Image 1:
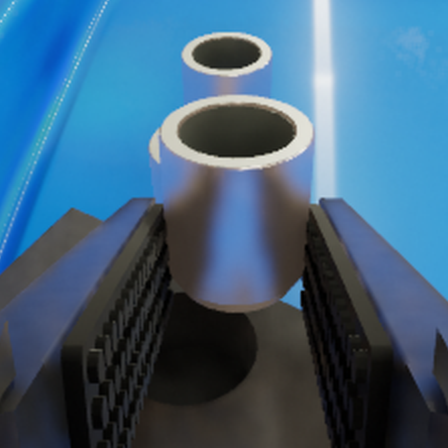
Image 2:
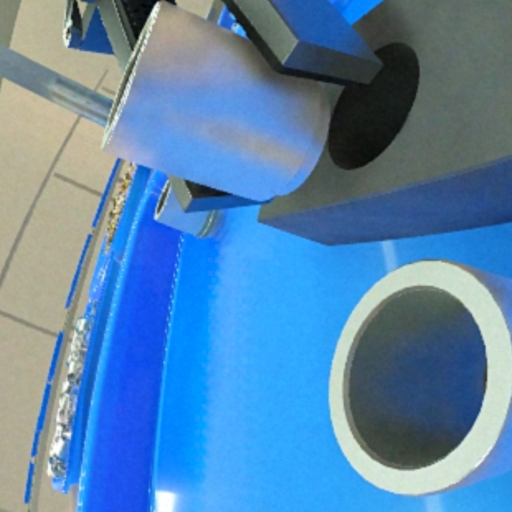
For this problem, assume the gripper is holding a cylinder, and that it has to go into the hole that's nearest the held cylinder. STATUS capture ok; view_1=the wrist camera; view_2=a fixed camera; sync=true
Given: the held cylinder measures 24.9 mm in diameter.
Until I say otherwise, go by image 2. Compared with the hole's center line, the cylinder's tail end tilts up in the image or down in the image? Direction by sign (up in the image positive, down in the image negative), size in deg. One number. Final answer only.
-3
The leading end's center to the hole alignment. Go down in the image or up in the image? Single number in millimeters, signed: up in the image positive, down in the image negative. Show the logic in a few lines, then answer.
Leading end at (294, 138), hole at (369, 103)
Gap along the axis ≈ 11.7 mm
Pushed straight in, it lands at (345, 162)
Its miss has a component of 62.9 px down in the image
Scale that way ≈ 5.19 px/mm
Offset = 62.9 / 5.19 = 12.1 mm
Answer: 12.1
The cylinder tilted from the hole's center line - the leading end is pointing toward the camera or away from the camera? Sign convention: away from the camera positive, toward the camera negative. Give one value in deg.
6
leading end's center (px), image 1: (236, 275)
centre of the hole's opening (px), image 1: (185, 345)
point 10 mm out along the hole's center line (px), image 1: (182, 311)
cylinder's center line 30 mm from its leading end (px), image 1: (236, 133)
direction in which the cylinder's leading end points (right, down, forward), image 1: [-0.03, 0.64, 0.77]
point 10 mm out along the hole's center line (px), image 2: (328, 80)
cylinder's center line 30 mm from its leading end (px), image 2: (133, 76)
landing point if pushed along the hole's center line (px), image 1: (237, 315)
